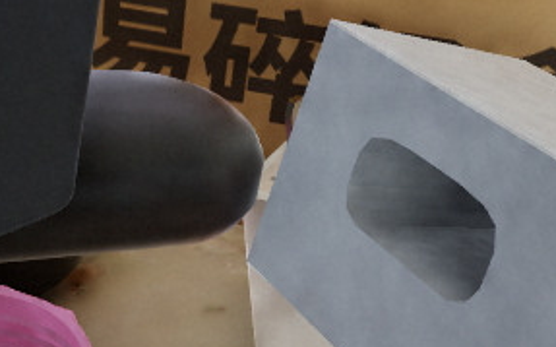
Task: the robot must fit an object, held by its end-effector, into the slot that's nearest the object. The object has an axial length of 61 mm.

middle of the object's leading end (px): x=242, y=148
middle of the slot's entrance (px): x=416, y=213
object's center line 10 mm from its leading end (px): x=161, y=151
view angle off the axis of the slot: 46 degrees
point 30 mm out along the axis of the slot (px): x=233, y=207
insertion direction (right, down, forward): [0.67, 0.11, 0.73]
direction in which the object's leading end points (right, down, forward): [0.78, 0.00, 0.63]
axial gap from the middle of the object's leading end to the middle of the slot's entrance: 30 mm
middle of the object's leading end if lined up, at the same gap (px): x=236, y=207
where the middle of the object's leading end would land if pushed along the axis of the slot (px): x=421, y=164

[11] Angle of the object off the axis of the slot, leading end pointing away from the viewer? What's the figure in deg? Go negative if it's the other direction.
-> -8

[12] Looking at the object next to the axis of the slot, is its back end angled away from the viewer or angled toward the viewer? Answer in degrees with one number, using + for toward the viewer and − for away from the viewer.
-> -8

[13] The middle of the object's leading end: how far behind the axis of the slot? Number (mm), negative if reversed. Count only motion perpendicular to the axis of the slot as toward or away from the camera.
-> 0

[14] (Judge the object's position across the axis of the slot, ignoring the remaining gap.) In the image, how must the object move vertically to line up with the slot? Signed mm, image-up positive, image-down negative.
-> -7 mm

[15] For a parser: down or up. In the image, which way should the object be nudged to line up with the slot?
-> down
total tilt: 10 degrees
